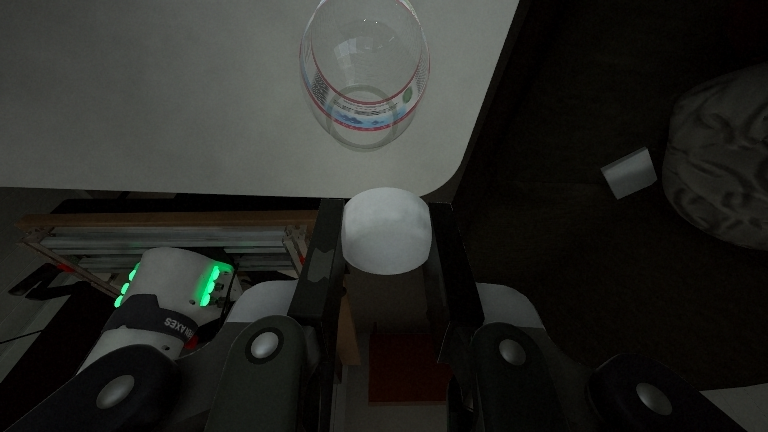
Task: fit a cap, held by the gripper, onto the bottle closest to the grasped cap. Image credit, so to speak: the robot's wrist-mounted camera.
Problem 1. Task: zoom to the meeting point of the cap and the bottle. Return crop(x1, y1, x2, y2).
crop(240, 40, 500, 300)
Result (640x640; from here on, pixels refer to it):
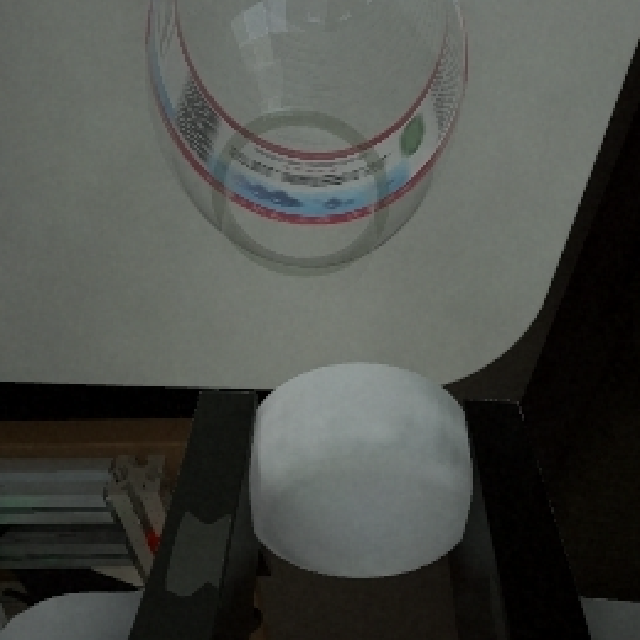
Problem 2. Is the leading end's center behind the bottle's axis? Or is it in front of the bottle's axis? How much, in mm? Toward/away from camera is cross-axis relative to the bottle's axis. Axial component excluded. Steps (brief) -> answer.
Leading end at (360,445), bottle at (298,240)
Gap along the axis ≈ 29.9 mm
Pushed straight on, it lands at (355,300)
Its miss has a component of 59.2 px away from the viewer
Scale that way ≈ 5.53 px/mm
Offset = 59.2 / 5.53 = 10.7 mm
Answer: 10.7 mm behind
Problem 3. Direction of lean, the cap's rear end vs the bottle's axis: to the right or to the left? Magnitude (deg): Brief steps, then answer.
Leading end at (360,445)
10 mm back along its center line: (359,507)
If it were straight, that would be at (362,510)
The difference has a component of 2.6 px to the left
At about 8.44 px/mm, that's 2.6 / 8.44 = 0.3 mm
Its rear end leans asin(0.3 / 10) = 2° that way, so its leading end points to the right
Answer: 2° left
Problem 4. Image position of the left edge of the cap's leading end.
(249,441)
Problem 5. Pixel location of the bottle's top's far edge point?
(300,302)
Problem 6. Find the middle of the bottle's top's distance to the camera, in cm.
9.8 cm
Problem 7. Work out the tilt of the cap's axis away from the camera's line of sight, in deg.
47
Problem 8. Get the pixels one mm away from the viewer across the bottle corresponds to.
6.0
